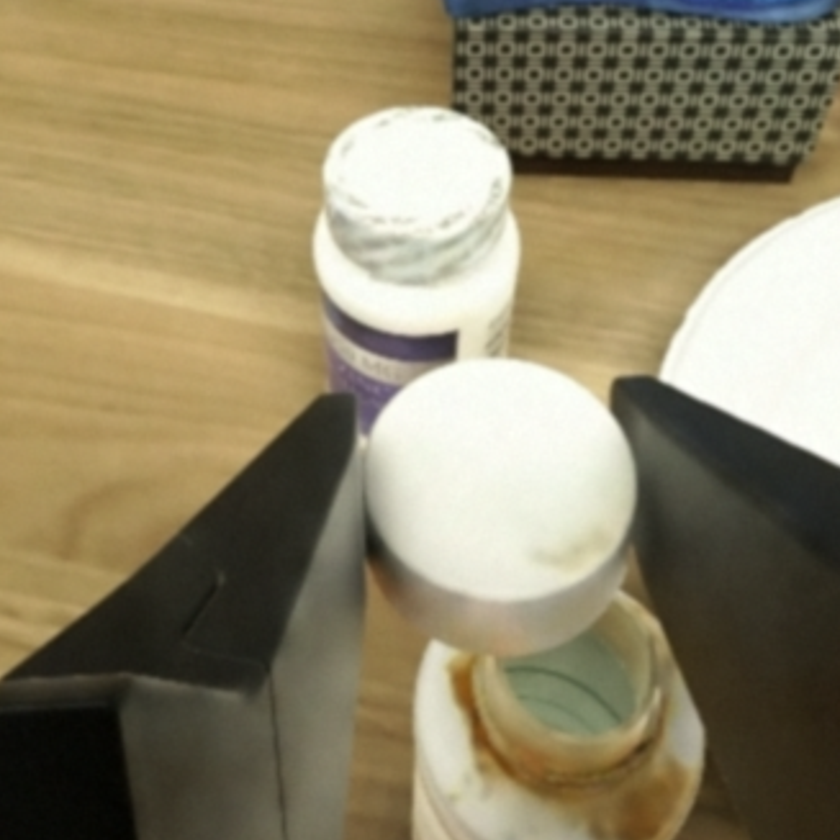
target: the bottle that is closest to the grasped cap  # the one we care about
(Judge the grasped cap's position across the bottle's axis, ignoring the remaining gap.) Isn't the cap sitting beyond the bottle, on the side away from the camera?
No

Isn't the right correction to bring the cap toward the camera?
No

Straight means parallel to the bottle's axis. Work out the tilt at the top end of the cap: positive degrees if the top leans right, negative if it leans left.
-2.5°

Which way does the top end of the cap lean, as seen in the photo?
Left

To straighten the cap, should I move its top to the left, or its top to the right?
Top to the right

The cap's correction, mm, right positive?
12.1 mm

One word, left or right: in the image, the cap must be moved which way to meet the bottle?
right

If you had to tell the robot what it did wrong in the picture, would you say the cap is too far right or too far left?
I'd say it's too far left.

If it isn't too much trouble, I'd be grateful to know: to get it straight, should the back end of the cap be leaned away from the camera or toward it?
Toward

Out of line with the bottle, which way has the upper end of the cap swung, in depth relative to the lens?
Away from the lens
